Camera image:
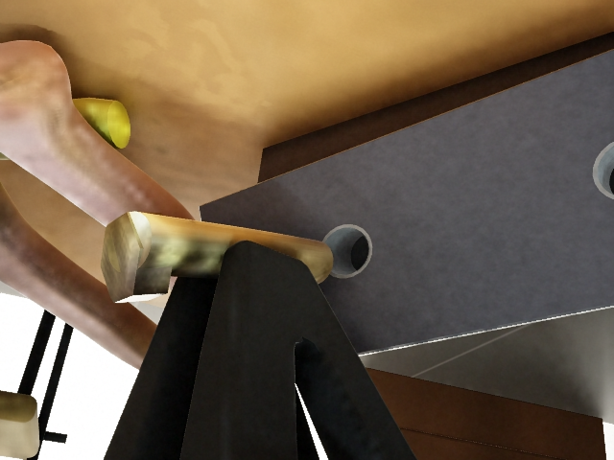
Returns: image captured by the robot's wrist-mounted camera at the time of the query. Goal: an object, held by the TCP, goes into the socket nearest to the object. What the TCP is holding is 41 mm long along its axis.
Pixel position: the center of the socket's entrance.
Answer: (345, 251)

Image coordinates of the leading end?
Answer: (316, 263)

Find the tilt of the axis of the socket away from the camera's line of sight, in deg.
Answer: 30

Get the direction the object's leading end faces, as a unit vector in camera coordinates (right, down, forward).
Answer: [0.60, 0.10, 0.79]

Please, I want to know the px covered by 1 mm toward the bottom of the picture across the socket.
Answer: 5.5

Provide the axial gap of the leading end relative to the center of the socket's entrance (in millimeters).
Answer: 9.2

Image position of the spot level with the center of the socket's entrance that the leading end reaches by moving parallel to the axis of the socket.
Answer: (343, 265)

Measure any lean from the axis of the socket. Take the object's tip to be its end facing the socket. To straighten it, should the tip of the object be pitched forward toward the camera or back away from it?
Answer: The tip should be pitched back away from the camera.

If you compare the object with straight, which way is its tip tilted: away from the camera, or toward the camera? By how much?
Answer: Toward the camera, 4 degrees

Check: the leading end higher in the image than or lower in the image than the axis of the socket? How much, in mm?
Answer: 2.6 mm lower

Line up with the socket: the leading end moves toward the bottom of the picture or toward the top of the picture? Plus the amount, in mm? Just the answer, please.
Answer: 2.6 mm up
